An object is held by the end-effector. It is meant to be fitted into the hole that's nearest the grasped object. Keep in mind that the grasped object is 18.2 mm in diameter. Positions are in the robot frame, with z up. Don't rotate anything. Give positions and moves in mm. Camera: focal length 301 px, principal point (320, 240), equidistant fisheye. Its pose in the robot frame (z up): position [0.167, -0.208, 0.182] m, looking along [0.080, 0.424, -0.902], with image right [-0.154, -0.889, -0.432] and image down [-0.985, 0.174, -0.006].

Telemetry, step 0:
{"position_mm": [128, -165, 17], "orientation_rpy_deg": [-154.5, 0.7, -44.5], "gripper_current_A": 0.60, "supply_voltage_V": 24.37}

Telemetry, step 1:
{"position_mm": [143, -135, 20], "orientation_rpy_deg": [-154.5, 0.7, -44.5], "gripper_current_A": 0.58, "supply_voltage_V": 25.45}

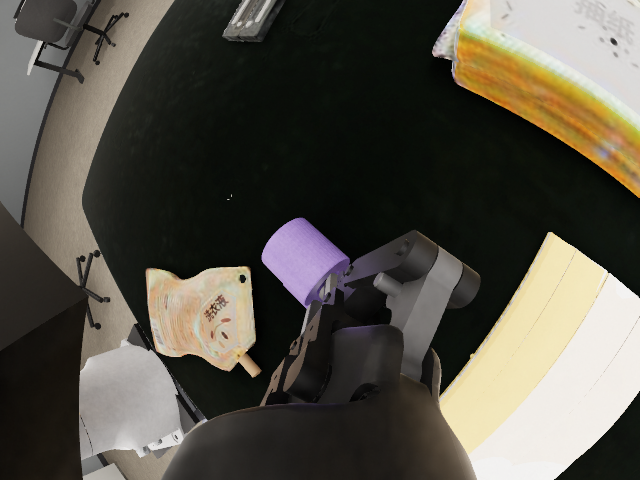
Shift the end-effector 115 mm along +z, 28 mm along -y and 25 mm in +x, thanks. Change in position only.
[25, -28, 115]
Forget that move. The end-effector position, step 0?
[128, -165, 17]
